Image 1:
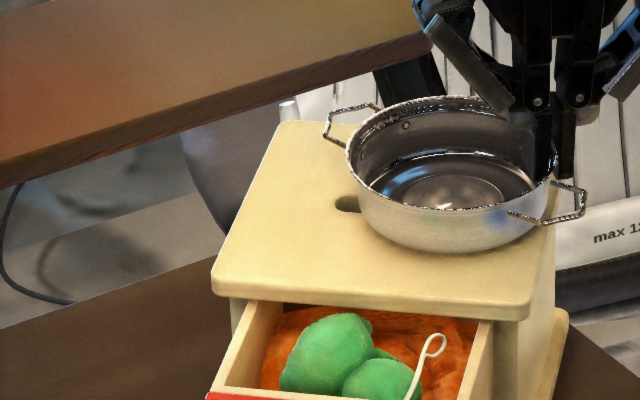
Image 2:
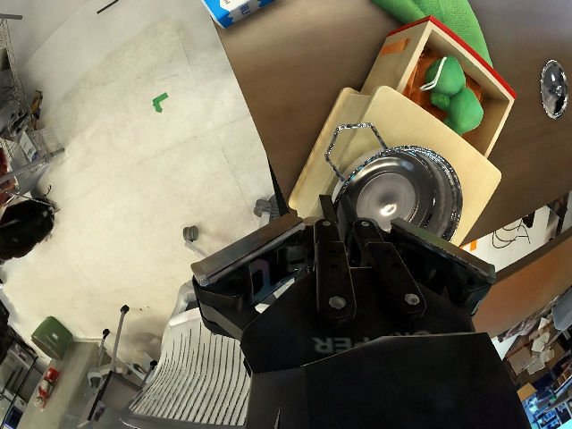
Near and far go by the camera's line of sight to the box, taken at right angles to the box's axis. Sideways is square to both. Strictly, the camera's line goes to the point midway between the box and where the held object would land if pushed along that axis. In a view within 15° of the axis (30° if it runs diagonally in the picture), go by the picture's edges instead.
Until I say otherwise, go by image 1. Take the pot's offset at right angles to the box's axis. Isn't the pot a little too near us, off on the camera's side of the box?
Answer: Yes
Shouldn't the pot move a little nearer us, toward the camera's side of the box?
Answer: No
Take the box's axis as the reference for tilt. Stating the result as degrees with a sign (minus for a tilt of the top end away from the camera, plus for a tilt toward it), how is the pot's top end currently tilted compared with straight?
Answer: +3°
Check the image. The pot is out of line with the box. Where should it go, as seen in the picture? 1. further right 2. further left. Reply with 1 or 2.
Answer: 2
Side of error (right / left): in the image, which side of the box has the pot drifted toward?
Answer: Right
